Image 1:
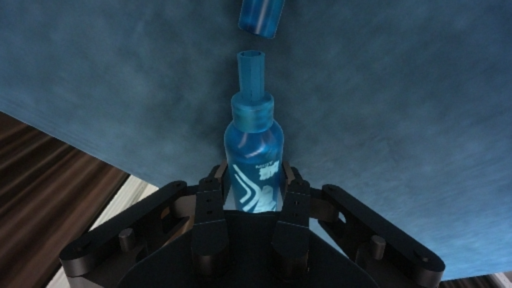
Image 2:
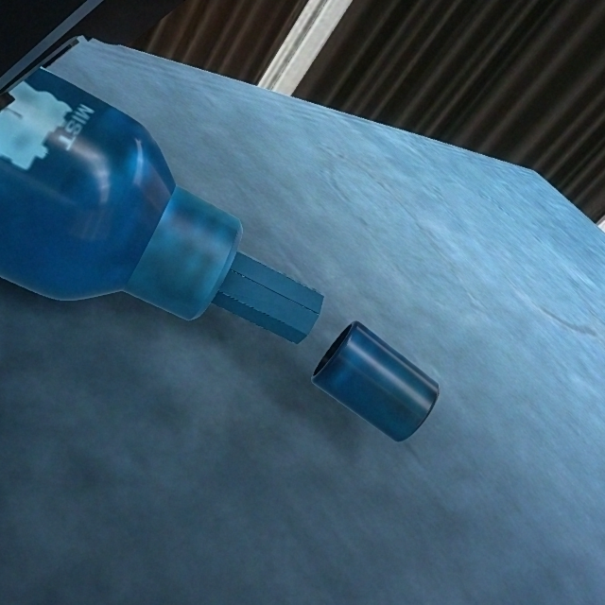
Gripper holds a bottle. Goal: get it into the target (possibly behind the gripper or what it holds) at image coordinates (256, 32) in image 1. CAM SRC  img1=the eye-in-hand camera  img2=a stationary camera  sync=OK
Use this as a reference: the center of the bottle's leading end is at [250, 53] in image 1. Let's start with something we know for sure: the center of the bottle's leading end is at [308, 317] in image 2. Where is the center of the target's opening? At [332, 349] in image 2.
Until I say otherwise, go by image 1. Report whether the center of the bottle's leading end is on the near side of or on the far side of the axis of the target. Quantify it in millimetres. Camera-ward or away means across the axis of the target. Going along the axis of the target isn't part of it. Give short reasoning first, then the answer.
Image 1: leading end at [250, 53], target at [256, 32]
Image 2: leading end at [308, 317], target at [332, 349]
Let g be the gap along the axis, d the offset away from image 1's camera, and s the offset to the right in image 1
s ≈ 0.0 mm
In image 1 it looks 9.4 mm out along the axis: 0.99 g - 0.14 d = 9.4
In image 2 it looks -2.7 mm across the axis (down is positive): 0.87 d + 0.49 s = -2.7
Solving: g = 9.1 mm, d = -3.1 mm
Final answer: 3.1 mm to the near side
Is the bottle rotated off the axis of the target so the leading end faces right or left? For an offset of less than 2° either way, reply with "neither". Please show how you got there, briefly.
Leading end at [250, 53]
50 mm back along its center line: [253, 133]
If it were straight, that would be at [231, 131]
The difference has a component of 22.0 px right
At about 1.49 px/mm, that's 22.0 / 1.49 = 14.8 mm
Its back end leans asin(14.8 / 50) = 17° that way, so its leading end points left
Final answer: left
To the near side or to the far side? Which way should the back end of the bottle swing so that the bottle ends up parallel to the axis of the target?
near side
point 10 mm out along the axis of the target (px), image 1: [250, 54]
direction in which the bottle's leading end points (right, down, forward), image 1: [-0.02, -0.75, -0.66]
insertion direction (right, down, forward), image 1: [0.28, -0.73, -0.62]
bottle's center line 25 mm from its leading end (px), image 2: [211, 268]
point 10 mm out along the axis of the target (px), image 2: [298, 324]
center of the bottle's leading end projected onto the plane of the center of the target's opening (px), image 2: [339, 341]
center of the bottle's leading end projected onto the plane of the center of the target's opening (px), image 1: [255, 33]
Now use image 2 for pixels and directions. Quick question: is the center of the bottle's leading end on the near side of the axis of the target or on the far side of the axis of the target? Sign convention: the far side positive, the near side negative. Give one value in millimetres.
-1.4
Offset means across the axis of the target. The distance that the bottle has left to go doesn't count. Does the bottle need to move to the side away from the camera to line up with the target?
Yes
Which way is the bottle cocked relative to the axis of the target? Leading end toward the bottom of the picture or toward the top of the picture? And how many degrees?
10° up
